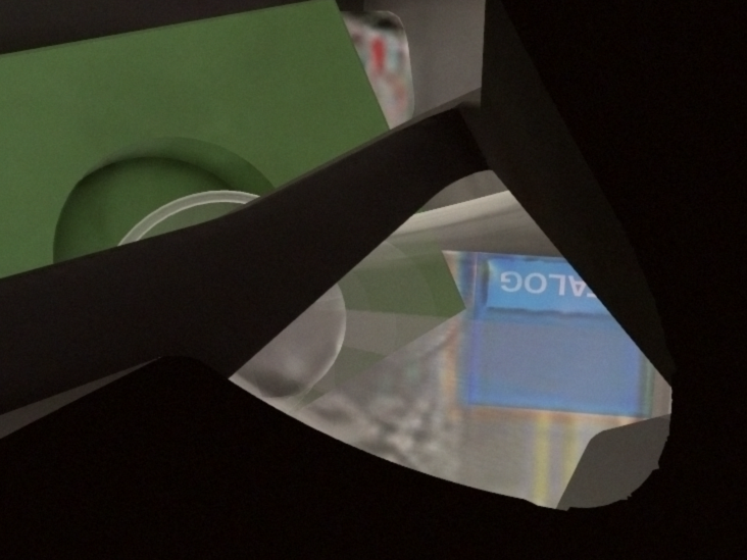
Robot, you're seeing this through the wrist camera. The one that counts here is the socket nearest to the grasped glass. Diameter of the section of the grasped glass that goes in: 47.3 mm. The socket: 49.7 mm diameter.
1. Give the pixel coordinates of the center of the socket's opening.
(188, 254)

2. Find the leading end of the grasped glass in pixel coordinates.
(225, 313)

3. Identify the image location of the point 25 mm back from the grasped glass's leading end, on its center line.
(274, 322)

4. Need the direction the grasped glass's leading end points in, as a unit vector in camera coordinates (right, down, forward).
[-0.58, 0.06, 0.81]

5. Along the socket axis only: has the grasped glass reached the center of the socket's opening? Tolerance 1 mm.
no

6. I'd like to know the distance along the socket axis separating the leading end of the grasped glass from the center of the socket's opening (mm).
9.8

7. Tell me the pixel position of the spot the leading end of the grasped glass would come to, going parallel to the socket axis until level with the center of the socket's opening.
(206, 319)

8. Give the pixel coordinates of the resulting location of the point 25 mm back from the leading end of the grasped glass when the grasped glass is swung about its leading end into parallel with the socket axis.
(283, 295)

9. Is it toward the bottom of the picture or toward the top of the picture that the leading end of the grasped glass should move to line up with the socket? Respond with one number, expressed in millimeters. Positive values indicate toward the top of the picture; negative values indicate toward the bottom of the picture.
13.6

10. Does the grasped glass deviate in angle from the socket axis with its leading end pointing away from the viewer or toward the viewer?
away

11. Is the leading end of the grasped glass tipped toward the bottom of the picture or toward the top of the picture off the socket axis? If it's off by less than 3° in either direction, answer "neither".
up

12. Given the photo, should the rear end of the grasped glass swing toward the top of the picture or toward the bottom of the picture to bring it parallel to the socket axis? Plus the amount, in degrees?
8° up

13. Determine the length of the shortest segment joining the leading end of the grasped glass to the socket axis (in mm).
13.7
